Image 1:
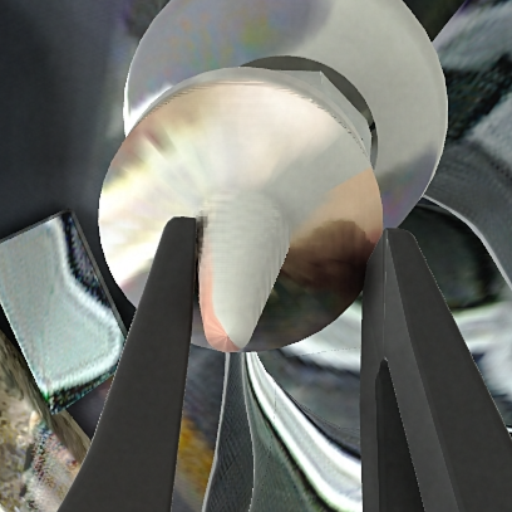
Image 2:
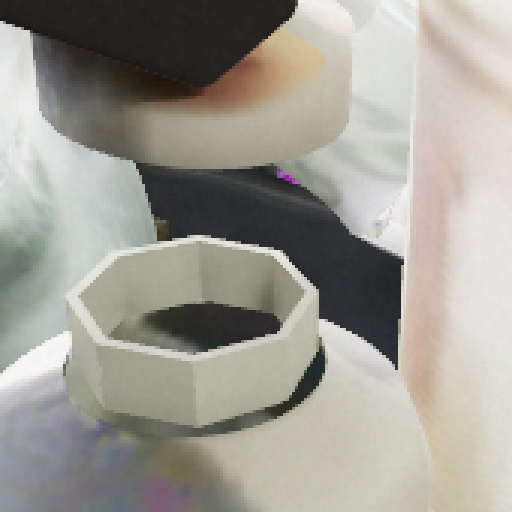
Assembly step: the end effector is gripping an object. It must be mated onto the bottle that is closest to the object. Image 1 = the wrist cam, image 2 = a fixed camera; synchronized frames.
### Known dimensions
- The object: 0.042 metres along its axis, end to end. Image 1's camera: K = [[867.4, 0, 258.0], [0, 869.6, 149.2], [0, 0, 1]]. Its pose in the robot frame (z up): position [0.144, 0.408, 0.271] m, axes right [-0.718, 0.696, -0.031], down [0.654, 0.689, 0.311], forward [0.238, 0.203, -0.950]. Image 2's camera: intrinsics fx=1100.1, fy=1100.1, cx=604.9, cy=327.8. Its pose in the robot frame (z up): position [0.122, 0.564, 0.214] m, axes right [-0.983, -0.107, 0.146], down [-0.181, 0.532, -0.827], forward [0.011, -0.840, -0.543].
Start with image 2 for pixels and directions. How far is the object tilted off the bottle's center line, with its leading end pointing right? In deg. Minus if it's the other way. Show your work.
Leading end at (201, 109)
10 mm back along its center line: (198, 33)
If it were straight, that would be at (196, 33)
The difference has a component of 1.9 px right
At about 8.66 px/mm, that's 1.9 / 8.66 = 0.2 mm
Its back end leans asin(0.2 / 10) = 1° that way, so its leading end points left
Answer: -1
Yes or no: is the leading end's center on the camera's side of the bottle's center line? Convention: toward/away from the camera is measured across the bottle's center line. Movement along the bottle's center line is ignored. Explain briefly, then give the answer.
Image 2: leading end at (201, 109), bottle at (195, 293)
Image 1: leading end at (244, 192), bottle at (283, 167)
Let g be the gap along the axis, d the offset away from image 2's camera, and s the offset to the right in image 2
s ≈ 2.1 mm
In image 2 it looks 23.4 mm out along the axis: 0.85 g + 0.53 d = 23.4
In image 1 it looks -5.6 mm across the axis (right is positive): -0.93 d + 0.36 s = -5.6
Solving: g = 23.3 mm, d = 6.8 mm
Answer: No
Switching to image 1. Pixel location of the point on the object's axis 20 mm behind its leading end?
(237, 247)
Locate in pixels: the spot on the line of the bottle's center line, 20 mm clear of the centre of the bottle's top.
(282, 212)
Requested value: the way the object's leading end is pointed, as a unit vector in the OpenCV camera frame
[0.02, -0.29, 0.96]
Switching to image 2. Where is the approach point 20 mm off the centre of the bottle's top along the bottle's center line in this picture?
(186, 157)
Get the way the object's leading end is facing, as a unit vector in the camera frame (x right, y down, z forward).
[-0.17, 0.83, 0.54]
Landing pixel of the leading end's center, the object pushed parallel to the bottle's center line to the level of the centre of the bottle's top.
(210, 266)
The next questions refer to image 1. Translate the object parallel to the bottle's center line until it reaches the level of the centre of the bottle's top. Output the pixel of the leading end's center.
(250, 143)
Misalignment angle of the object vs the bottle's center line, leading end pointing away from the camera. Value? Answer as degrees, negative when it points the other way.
1
